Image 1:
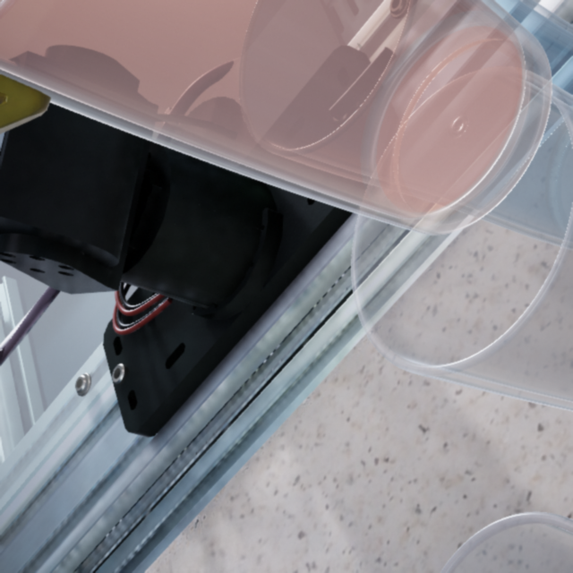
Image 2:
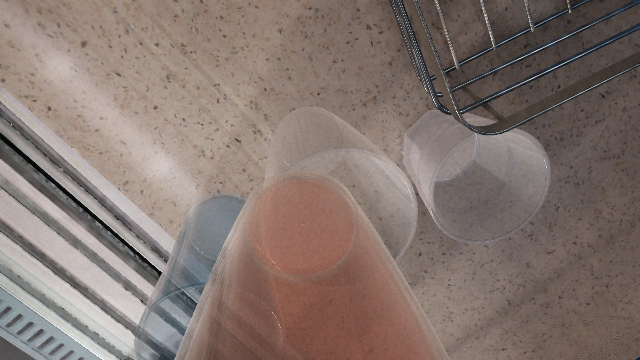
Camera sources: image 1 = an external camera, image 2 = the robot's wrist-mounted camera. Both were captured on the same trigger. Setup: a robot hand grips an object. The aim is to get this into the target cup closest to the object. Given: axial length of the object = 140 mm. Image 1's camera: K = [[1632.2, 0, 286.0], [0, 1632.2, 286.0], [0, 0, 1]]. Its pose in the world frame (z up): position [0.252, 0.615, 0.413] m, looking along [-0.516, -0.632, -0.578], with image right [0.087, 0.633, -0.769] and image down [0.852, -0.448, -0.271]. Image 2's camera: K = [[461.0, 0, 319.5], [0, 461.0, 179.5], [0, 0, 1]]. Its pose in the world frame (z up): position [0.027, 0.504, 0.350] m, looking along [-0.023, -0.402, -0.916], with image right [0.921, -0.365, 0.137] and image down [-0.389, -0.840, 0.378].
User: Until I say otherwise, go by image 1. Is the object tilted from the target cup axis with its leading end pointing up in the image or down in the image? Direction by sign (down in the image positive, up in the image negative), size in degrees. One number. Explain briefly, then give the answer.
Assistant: Leading end at (468, 130)
50 mm back along its center line: (324, 49)
If it were straight, that would be at (321, 62)
The difference has a component of 14.1 px up in the image
At about 4.2 px/mm, that's 14.1 / 4.2 = 3.4 mm
Its tail end leans asin(3.4 / 50) = 4° that way, so its leading end points down in the image
So: 4

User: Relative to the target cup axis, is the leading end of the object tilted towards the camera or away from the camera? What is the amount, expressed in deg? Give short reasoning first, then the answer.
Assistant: If it were straight, the object would be seen about 51° from end-on
It's seen about 53° from end-on
Its tail end leans 53 - 51 = 2° away from the camera, so its leading end points towards the camera
So: towards, 2°
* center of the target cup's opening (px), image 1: (457, 217)
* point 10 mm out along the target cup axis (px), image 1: (429, 206)
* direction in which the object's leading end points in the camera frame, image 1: [0.75, 0.34, 0.56]
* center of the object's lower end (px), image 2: (300, 222)
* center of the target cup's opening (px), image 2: (341, 223)
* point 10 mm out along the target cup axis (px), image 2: (344, 233)
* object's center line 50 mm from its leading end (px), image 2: (304, 280)
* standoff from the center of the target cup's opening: 4.6 mm
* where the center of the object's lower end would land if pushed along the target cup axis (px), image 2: (299, 218)
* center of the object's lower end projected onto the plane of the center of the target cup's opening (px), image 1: (480, 136)

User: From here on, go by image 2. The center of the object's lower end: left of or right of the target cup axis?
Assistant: left

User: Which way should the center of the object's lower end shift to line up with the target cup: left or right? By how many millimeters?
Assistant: right, 19.6 mm

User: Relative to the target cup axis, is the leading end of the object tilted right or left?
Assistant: right
